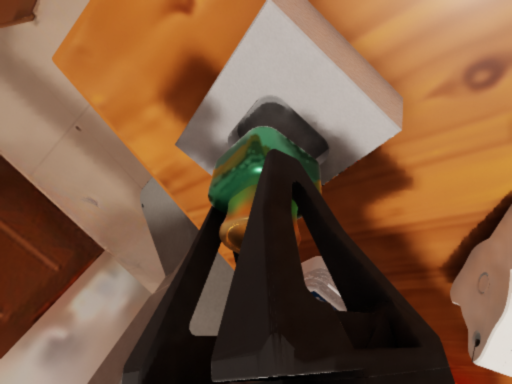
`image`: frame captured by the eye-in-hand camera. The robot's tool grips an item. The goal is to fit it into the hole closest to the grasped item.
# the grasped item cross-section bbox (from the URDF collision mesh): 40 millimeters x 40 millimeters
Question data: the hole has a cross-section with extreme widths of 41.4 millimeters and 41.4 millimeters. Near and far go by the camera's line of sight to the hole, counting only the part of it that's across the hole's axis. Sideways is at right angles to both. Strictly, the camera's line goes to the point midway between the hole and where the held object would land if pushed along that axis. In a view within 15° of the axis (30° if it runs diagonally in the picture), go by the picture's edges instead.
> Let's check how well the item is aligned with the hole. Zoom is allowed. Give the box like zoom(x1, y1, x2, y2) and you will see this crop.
zoom(150, 60, 370, 280)
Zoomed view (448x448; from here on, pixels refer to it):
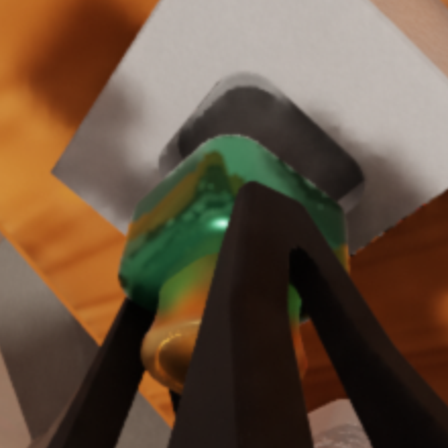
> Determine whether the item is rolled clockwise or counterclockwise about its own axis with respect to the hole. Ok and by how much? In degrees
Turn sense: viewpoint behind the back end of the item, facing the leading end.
6° clockwise
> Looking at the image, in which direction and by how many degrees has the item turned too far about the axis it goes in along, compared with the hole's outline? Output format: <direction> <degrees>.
clockwise 6
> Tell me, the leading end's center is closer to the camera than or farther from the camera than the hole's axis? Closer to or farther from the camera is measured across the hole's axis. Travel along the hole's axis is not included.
Farther
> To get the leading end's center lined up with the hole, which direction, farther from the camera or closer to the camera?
Closer
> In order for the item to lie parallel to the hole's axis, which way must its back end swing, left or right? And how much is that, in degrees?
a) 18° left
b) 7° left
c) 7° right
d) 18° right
a
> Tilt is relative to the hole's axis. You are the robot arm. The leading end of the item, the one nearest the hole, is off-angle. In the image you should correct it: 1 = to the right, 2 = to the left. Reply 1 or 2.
1
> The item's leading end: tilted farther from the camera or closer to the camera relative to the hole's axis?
Closer
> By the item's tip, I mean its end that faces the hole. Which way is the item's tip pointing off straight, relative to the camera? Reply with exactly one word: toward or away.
toward
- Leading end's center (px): (238, 213)
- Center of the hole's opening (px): (255, 177)
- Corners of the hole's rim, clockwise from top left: (240, 53), (382, 185), (266, 274), (145, 170)
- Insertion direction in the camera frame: [0.36, -0.60, 0.71]
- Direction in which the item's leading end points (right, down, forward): [0.10, -0.78, 0.62]
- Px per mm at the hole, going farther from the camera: 3.5
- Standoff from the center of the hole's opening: 8 mm
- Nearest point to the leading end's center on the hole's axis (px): (243, 195)
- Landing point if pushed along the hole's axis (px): (249, 194)
